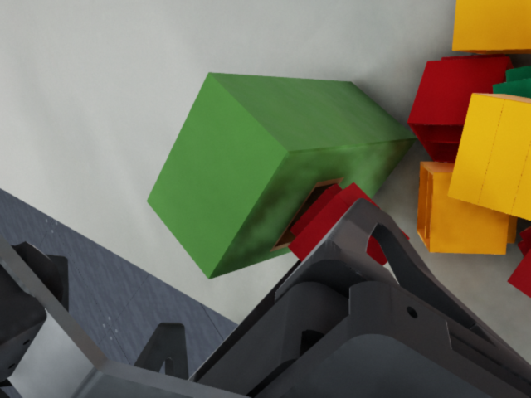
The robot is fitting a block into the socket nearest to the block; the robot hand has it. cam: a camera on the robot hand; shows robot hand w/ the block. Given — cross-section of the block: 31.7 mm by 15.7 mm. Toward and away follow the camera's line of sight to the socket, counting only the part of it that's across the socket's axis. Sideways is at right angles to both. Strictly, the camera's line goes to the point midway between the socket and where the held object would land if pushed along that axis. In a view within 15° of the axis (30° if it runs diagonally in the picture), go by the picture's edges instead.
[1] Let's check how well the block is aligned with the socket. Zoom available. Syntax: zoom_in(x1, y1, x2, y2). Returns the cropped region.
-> zoom_in(180, 140, 360, 320)
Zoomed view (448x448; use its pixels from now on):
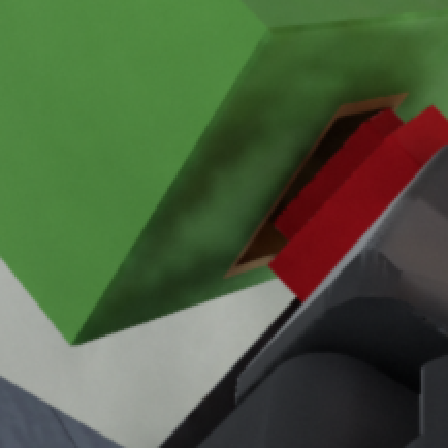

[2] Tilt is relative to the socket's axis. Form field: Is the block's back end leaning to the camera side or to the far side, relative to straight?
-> The back end leans 14° to the far side.

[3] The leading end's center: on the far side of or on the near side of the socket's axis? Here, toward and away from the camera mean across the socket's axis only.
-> Near side

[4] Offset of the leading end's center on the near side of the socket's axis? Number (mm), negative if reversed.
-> 10.9

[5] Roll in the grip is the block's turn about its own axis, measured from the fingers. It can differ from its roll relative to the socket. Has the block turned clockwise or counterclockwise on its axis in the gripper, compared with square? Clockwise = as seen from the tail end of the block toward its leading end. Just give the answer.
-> Counterclockwise

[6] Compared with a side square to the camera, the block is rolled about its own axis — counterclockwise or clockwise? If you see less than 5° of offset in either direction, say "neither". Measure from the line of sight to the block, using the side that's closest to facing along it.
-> Counterclockwise

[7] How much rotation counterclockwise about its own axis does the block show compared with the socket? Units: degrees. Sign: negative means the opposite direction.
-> 2
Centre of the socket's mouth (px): (314,186)
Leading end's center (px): (328,165)
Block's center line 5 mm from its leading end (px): (351,188)
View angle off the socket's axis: 70°
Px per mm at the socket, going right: 6.3
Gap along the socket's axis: 2.9 mm
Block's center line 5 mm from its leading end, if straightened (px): (350,187)
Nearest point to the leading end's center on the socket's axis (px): (326,199)
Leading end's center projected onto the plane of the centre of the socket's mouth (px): (315,152)
